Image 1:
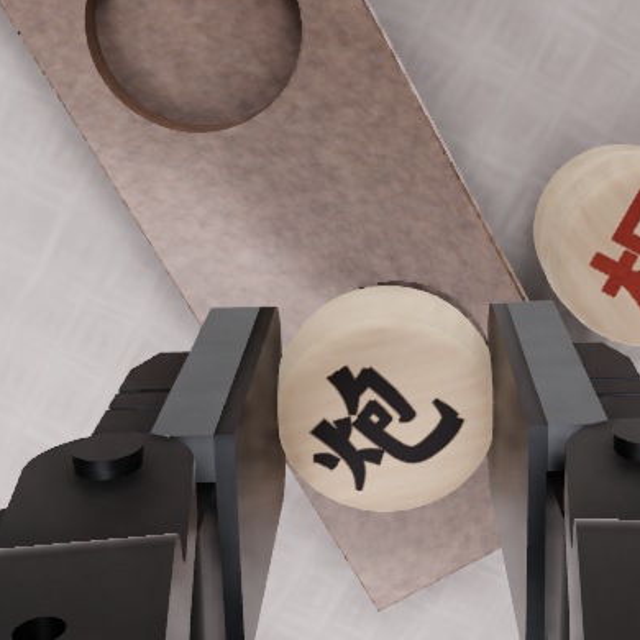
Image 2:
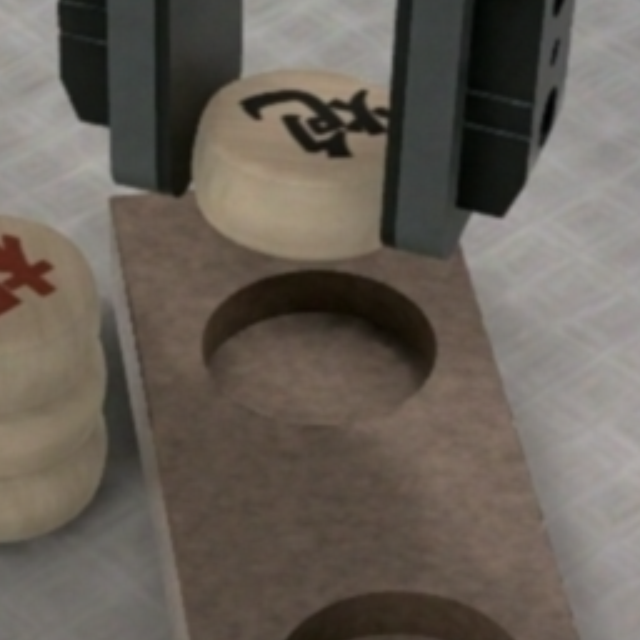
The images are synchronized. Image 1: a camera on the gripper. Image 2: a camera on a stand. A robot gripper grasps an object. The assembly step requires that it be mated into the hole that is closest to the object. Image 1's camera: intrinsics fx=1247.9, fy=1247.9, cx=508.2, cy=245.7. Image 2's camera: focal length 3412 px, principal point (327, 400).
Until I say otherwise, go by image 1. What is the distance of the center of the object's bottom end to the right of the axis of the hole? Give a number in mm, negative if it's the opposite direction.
-1.1

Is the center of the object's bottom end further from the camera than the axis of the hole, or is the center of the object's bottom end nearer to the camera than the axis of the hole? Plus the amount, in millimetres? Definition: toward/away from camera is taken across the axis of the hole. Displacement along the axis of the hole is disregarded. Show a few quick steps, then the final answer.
Image 1: leading end at (387, 375), hole at (395, 374)
Image 2: leading end at (305, 207), hole at (319, 345)
Let g be the gap along the axis, d the offset away from image 1's camera, and s the offset to the right in image 1
s ≈ -1.1 mm
In image 1 it looks 0.0 mm out along the axis: 0.34 g + 0.94 d + 0.01 s = 0.0
In image 2 it looks 14.6 mm out along the axis: 0.75 g + 0.63 d + 0.18 s = 14.6
Solving: g = 28.3 mm, d = -10.2 mm
Answer: 10.2 mm nearer

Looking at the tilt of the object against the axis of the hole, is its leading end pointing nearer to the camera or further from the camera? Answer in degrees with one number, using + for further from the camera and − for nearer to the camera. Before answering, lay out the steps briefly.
Leading end at (387, 375)
10 mm back along its center line: (387, 419)
If it were straight, that would be at (388, 407)
The difference has a component of 12.3 px further from the camera
At about 8.85 px/mm, that's 12.3 / 8.85 = 1.4 mm
Its tail end leans asin(1.4 / 10) = 8° that way, so its leading end points nearer to the camera
Answer: -8
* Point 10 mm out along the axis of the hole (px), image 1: (397, 401)
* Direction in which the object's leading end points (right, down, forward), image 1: [-0.09, -0.38, 0.92]
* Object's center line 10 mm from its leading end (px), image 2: (311, 125)
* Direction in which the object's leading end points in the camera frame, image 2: [-0.07, 0.82, 0.56]
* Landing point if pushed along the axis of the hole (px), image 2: (302, 404)
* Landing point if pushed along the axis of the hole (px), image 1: (384, 304)

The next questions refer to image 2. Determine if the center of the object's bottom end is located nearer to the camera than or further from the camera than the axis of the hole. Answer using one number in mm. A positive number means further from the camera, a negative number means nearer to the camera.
-10.1

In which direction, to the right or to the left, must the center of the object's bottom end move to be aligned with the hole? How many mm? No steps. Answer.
1.8 mm right
